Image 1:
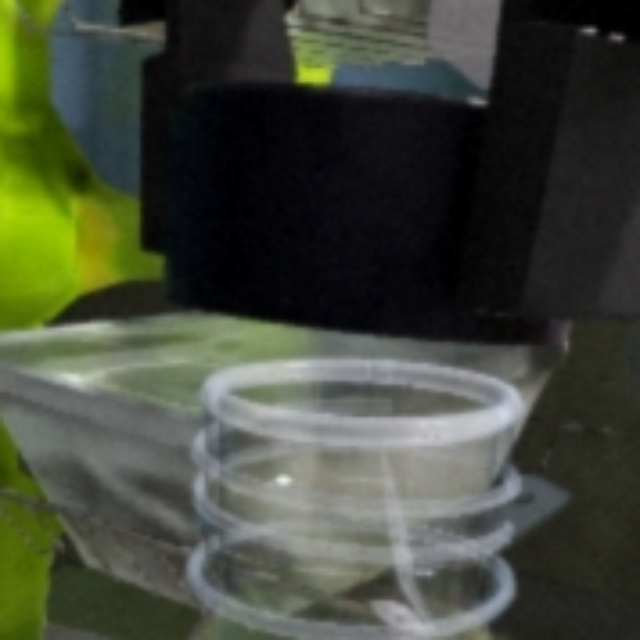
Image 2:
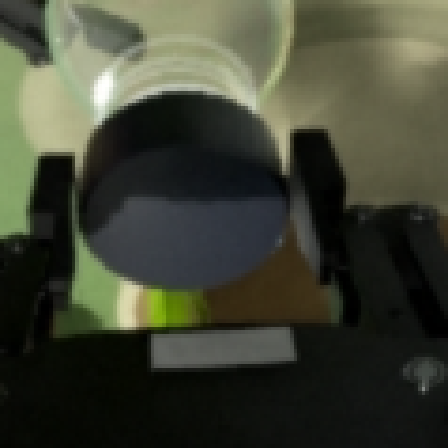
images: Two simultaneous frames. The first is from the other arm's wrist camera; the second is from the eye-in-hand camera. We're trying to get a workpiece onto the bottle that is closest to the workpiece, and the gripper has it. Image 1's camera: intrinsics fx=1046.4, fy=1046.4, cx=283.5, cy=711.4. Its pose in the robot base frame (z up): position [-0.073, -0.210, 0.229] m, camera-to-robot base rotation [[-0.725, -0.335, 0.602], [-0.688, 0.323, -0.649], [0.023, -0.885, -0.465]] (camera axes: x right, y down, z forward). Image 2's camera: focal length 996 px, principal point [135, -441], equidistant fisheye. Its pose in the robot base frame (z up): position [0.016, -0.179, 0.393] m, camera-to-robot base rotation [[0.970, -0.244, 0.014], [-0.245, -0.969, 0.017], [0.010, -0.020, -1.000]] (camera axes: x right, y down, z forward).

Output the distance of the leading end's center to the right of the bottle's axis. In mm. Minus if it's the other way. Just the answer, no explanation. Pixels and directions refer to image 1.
0.0

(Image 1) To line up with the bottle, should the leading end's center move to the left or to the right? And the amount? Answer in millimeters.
0.0 mm

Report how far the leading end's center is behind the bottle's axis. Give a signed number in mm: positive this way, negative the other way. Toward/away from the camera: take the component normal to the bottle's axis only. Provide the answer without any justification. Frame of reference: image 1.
-0.3

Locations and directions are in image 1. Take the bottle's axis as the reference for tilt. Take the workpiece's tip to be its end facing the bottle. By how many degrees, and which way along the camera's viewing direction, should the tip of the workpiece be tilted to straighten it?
3° away from the camera

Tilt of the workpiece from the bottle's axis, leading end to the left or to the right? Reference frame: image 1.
Left

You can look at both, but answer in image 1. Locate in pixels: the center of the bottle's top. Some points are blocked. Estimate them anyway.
[359, 384]

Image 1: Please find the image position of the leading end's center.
[363, 316]

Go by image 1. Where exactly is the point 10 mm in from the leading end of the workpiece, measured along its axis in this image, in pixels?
[376, 206]

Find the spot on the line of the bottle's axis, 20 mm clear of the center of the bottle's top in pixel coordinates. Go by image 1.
[371, 166]

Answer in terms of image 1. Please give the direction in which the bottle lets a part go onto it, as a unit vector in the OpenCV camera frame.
[-0.02, 0.89, 0.46]

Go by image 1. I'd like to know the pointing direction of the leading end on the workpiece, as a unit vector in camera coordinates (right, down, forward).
[-0.09, 0.90, 0.42]

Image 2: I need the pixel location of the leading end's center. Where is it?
[180, 168]

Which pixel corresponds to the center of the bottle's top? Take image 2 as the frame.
[180, 152]

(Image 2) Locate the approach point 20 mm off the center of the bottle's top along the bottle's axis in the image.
[185, 206]

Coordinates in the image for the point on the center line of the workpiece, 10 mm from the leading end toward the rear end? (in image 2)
[183, 198]

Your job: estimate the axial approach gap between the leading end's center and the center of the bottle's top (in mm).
6.6

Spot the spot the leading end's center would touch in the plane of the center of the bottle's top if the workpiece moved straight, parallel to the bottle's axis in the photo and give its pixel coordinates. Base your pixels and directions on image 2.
[179, 151]

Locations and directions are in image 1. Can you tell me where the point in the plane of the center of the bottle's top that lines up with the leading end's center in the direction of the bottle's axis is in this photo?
[360, 384]
